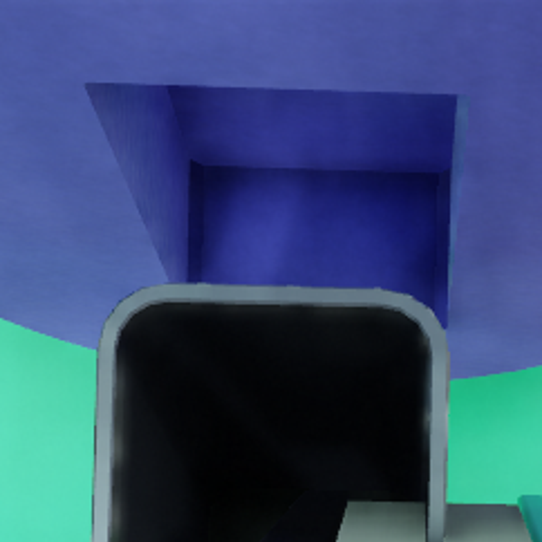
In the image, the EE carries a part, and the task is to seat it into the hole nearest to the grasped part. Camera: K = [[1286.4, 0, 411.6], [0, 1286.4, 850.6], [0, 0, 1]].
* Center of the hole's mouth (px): x=301, y=233
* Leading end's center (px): x=300, y=399
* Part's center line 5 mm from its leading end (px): x=298, y=446
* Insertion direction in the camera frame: [0.03, -1.00, -0.03]
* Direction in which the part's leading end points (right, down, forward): [0.02, -1.00, 0.03]
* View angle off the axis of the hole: 66.3°
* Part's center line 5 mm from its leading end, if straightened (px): x=299, y=447
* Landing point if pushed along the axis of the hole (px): x=304, y=235
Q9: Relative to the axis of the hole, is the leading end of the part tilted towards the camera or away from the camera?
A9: Away
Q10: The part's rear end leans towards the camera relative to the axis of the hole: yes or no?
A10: Yes
